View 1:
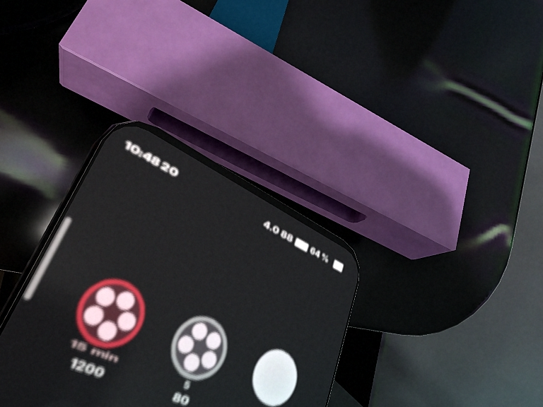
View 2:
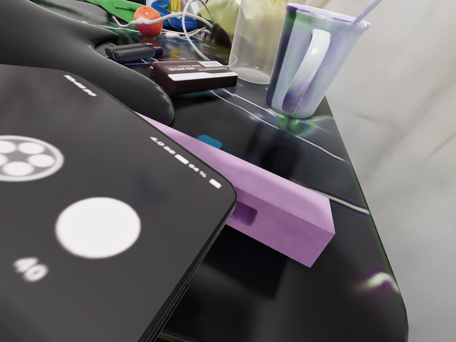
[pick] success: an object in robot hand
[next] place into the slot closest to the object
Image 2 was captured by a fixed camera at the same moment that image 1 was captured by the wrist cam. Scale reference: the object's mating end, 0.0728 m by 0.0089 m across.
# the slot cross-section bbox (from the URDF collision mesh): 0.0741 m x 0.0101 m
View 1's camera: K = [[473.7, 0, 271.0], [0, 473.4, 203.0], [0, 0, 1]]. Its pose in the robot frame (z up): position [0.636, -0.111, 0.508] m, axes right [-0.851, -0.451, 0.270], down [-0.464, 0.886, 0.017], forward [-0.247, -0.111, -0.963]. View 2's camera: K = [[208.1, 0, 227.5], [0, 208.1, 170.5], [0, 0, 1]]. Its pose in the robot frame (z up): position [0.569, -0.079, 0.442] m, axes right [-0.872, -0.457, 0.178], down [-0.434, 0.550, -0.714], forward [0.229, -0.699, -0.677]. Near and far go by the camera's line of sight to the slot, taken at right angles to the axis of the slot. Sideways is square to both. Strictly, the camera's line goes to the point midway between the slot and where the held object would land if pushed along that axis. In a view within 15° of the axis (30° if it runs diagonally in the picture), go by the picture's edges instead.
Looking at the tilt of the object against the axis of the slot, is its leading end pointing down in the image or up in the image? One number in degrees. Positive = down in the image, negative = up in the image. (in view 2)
0

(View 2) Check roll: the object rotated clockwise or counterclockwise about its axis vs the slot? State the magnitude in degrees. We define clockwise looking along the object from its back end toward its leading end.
Clockwise, 12°

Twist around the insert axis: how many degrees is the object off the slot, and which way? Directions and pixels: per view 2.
12°, clockwise

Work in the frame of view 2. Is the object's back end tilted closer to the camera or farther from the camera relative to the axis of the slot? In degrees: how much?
0°

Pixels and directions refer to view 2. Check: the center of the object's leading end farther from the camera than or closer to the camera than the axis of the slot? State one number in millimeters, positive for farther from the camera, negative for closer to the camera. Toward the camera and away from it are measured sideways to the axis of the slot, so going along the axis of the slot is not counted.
-14.1

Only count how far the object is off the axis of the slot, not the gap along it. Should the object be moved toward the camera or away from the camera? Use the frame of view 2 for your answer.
away from the camera

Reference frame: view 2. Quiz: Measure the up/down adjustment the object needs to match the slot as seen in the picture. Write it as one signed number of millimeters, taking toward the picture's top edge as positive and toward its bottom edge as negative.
-21.4 mm

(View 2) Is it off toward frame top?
Yes
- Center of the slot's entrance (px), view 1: (261, 170)
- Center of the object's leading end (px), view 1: (253, 189)
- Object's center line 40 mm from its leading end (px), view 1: (191, 354)
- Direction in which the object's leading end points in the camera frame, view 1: [0.31, -0.87, 0.38]
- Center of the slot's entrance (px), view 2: (183, 183)
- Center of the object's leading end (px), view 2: (155, 137)
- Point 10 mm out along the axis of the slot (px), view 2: (170, 192)
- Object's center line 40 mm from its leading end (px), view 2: (9, 179)
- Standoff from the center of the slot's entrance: 18.0 mm
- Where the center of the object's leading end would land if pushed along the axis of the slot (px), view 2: (182, 129)
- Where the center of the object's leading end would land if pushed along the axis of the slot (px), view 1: (276, 129)
